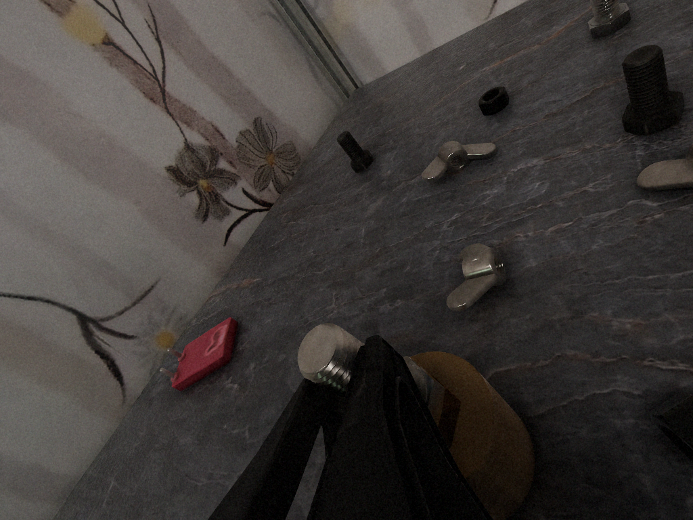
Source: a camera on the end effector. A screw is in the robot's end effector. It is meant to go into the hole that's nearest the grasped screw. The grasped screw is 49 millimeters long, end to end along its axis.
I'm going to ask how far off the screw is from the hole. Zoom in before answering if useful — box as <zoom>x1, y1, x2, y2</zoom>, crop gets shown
<zoom>310, 260, 540, 490</zoom>
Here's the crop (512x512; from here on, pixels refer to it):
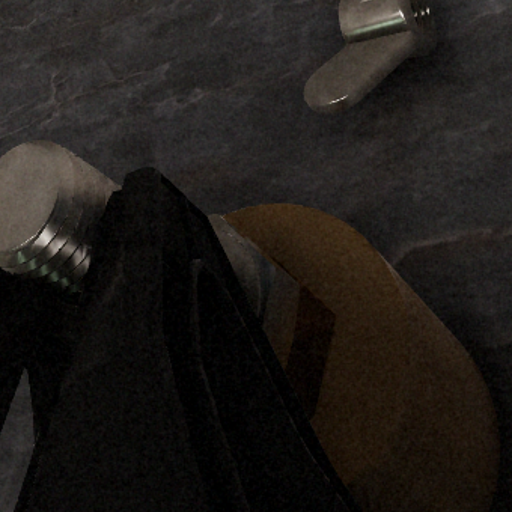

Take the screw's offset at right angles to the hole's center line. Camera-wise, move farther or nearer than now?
Farther

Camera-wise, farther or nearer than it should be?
Nearer

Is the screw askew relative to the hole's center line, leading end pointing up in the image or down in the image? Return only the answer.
Up

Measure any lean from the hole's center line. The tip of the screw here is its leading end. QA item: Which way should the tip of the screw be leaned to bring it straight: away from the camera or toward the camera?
The tip should be leaned 4° toward the camera.

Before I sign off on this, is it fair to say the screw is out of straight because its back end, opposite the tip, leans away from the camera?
No
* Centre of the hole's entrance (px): (248, 346)
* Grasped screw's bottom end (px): (223, 321)
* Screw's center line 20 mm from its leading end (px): (151, 277)
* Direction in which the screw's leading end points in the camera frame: [0.60, 0.53, 0.60]
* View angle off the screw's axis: 33°
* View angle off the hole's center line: 35°
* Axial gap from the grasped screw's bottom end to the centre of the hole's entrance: 12.3 mm
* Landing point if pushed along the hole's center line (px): (261, 352)
